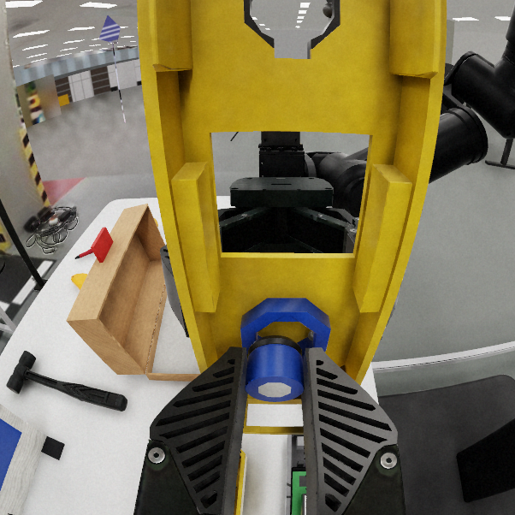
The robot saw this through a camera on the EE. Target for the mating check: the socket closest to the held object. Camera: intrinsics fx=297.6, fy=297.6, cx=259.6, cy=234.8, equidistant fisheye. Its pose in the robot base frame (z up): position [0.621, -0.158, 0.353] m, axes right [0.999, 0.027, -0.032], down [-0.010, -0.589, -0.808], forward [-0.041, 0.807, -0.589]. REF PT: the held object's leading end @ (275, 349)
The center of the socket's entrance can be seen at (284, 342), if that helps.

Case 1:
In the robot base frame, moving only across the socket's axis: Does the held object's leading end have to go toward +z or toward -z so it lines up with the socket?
+z

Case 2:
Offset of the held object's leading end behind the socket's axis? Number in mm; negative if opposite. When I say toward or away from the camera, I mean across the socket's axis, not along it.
+2.2

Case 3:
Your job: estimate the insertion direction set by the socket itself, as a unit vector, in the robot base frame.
[0.01, 1.00, -0.09]

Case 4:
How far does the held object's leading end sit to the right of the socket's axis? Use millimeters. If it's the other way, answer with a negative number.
-4.1

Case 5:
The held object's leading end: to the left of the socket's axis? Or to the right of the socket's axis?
left

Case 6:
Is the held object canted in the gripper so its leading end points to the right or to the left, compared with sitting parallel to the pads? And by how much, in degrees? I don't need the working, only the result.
0°

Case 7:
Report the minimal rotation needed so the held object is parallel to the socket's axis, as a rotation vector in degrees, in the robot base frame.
[-2, 0, 0]

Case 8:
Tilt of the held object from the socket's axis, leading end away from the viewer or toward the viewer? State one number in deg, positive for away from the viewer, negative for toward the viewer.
-2

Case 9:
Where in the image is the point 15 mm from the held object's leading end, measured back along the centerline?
(274, 380)

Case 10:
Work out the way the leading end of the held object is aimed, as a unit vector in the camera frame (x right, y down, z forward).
[0.04, -0.54, 0.84]

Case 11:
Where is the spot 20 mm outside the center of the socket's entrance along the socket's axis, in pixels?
(286, 383)

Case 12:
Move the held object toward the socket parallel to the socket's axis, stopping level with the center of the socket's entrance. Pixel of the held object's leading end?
(275, 345)

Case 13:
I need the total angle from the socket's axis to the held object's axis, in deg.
2°
